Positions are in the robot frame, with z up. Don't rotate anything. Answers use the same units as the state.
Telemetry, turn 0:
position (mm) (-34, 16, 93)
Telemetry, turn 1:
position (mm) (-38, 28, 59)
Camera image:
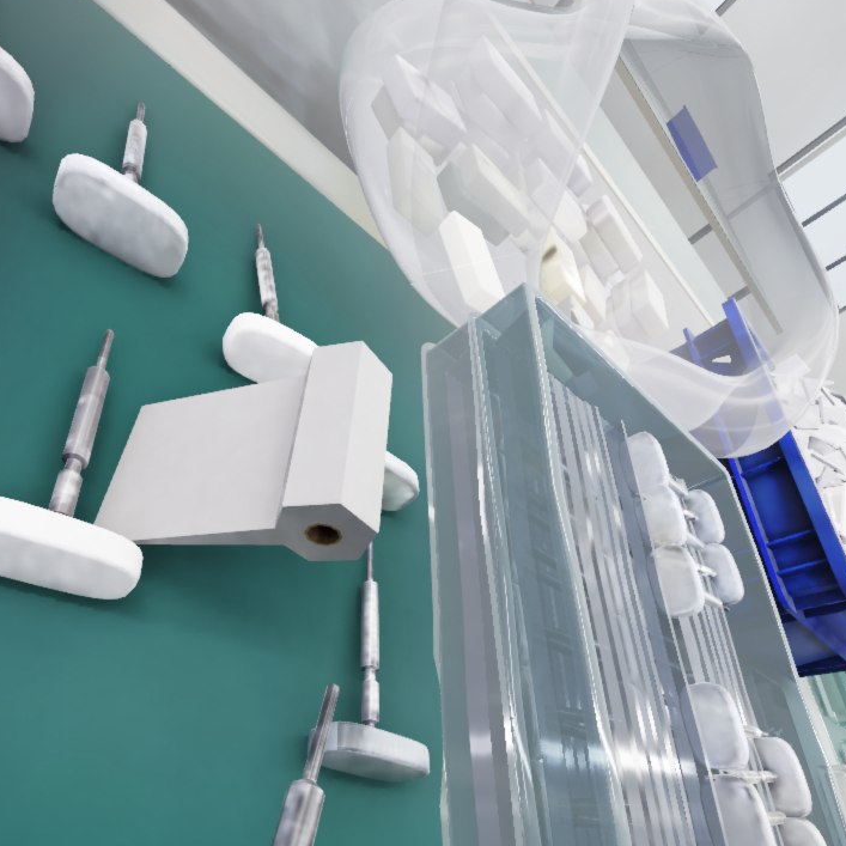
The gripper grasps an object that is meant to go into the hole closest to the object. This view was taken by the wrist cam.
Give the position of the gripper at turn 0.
(-34, 16, 93)
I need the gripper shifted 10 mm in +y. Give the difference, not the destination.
(0, 10, 0)
